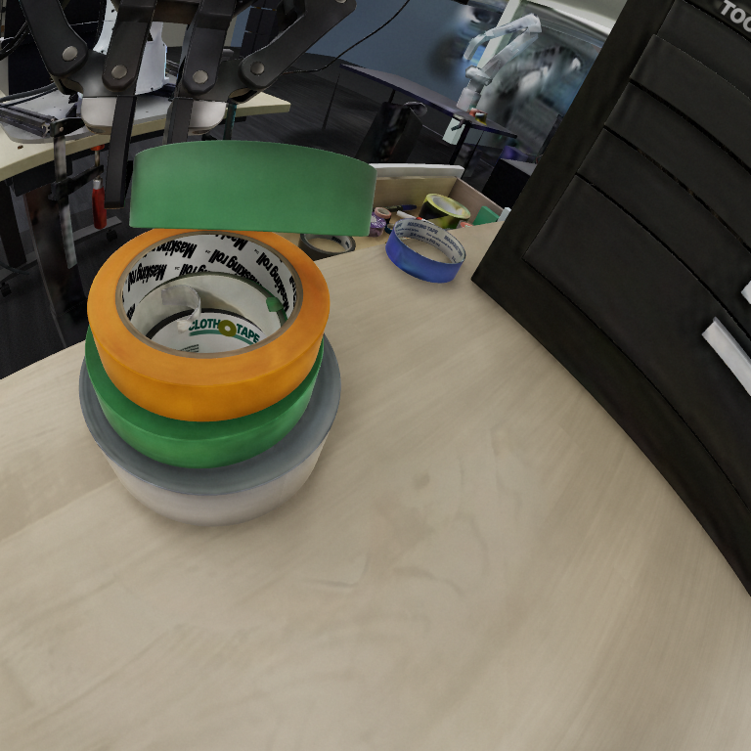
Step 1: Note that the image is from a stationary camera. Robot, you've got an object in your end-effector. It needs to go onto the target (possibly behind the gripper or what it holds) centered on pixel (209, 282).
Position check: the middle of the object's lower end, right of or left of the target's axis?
Right
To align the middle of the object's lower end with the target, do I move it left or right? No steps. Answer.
Left
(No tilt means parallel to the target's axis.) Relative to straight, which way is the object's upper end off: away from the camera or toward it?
Its upper end is off away from the camera.
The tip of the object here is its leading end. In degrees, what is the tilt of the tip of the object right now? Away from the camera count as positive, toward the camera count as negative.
-29°
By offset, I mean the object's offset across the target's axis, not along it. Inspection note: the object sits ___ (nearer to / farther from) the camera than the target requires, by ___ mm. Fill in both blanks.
Farther from, 1.4 mm
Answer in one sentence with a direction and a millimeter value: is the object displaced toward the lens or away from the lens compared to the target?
It is displaced 1.4 mm away from the lens.
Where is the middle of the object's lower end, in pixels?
(249, 225)
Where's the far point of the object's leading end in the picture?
(247, 222)
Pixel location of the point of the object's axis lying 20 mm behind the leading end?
(254, 174)
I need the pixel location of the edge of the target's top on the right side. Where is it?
(330, 289)
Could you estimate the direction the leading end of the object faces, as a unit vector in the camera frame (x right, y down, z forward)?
[-0.13, 0.92, 0.38]
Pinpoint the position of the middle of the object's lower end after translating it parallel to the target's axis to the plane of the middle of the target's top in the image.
(242, 281)
